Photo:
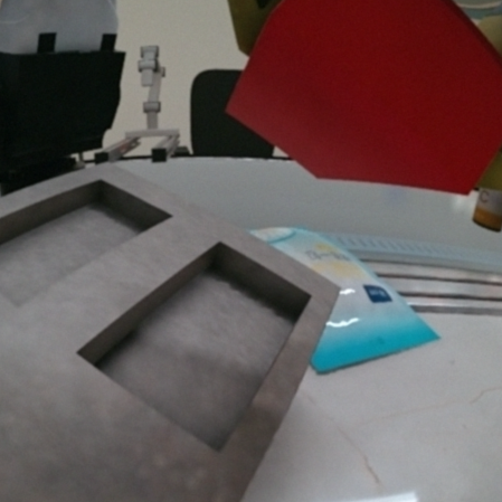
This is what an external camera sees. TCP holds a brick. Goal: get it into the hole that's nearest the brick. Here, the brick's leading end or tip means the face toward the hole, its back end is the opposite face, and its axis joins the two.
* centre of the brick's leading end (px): (305, 131)
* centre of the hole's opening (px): (220, 316)
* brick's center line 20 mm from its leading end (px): (360, 63)
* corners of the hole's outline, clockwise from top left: (75, 352), (219, 240), (312, 295), (220, 453)
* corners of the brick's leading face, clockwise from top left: (269, 13), (469, 197), (317, 179), (224, 111)
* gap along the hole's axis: 51 mm
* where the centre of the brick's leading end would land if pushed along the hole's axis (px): (220, 317)
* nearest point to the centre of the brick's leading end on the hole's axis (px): (304, 131)
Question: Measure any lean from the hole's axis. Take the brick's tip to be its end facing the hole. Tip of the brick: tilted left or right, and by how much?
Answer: Left by 12°
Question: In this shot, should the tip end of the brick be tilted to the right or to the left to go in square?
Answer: It should be tilted to the right.
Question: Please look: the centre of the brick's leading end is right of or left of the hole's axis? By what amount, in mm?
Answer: 0 mm
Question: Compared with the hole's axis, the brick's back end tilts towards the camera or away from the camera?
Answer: away
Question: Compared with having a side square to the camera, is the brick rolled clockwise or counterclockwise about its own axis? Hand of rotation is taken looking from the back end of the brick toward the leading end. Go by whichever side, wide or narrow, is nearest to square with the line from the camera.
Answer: counterclockwise
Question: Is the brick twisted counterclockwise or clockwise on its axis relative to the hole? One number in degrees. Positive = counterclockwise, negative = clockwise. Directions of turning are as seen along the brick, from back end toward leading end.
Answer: 21
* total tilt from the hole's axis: 26°
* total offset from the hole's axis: 0 mm
